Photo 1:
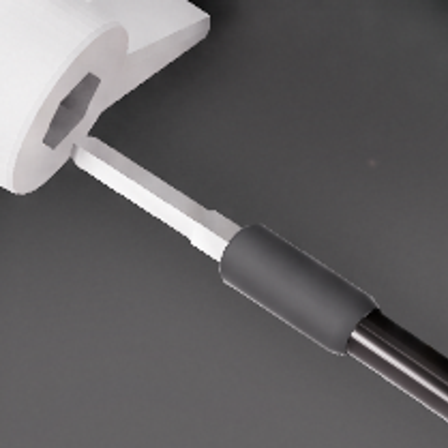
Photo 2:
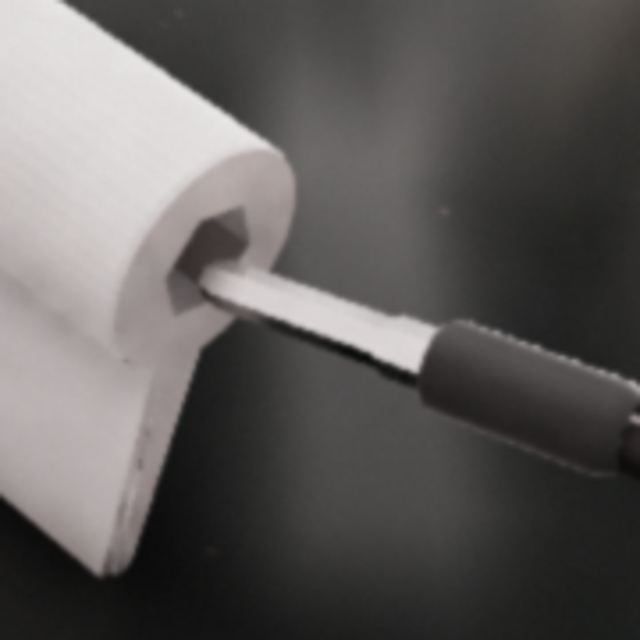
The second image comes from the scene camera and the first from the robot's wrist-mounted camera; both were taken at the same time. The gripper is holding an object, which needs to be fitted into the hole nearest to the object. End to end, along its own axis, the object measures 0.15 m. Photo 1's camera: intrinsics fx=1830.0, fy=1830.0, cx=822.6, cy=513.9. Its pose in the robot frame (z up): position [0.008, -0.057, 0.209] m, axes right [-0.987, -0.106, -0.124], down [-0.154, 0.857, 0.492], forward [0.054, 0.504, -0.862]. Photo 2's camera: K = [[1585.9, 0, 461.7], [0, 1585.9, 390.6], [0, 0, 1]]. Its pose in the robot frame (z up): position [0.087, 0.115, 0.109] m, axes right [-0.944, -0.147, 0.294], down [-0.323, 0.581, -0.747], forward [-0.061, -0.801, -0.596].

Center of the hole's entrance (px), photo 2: (208, 261)
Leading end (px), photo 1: (78, 146)
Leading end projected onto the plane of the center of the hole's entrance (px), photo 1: (58, 133)

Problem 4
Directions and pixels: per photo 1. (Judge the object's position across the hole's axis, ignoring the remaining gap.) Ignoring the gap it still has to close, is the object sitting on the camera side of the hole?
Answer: No

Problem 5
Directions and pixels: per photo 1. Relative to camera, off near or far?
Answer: Far
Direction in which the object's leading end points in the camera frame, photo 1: [-0.83, -0.55, 0.06]
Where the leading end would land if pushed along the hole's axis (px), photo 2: (187, 262)
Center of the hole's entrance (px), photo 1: (71, 110)
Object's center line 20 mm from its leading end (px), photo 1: (235, 251)
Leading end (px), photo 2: (209, 278)
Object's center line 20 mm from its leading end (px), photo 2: (432, 362)

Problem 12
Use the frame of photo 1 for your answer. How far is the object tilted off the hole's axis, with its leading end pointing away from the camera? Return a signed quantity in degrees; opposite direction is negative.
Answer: +14

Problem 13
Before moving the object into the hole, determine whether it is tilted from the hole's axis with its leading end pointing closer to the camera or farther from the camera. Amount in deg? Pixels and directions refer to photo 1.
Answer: 14 deg farther
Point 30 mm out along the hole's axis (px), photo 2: (504, 476)
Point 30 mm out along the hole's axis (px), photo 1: (327, 271)

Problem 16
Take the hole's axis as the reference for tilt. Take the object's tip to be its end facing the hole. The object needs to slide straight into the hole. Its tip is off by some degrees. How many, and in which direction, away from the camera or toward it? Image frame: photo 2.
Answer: 4 degrees, away from the camera.
